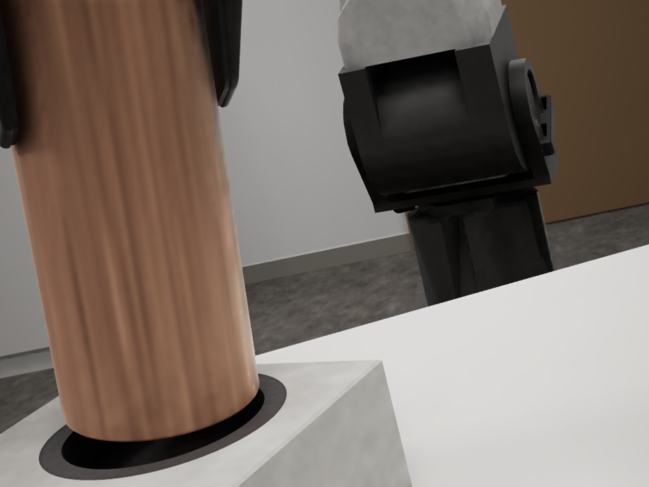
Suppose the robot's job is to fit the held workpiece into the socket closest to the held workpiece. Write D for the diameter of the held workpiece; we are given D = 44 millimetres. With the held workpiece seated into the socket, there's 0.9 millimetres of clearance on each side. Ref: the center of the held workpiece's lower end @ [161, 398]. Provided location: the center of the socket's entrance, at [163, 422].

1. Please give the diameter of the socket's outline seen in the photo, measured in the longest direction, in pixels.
210 px
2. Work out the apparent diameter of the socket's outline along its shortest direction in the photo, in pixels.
68 px
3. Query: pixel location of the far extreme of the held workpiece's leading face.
[152, 364]
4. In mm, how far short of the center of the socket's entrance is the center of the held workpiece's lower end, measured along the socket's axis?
3.4 mm
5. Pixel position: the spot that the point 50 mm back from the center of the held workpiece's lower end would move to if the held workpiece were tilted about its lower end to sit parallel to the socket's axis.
[101, 185]
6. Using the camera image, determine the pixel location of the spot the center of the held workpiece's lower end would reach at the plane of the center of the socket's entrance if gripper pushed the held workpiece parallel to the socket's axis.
[165, 412]
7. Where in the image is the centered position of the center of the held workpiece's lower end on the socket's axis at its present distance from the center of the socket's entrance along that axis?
[159, 408]
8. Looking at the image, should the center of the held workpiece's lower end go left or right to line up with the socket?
left
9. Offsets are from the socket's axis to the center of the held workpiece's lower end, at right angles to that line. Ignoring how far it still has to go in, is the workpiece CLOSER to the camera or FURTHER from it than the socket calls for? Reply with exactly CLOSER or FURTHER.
FURTHER
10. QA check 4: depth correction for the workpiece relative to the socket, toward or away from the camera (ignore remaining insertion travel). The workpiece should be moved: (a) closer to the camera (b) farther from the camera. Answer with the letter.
a
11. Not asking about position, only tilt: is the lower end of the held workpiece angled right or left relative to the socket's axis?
left
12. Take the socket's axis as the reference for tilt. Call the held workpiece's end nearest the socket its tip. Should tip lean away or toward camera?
toward
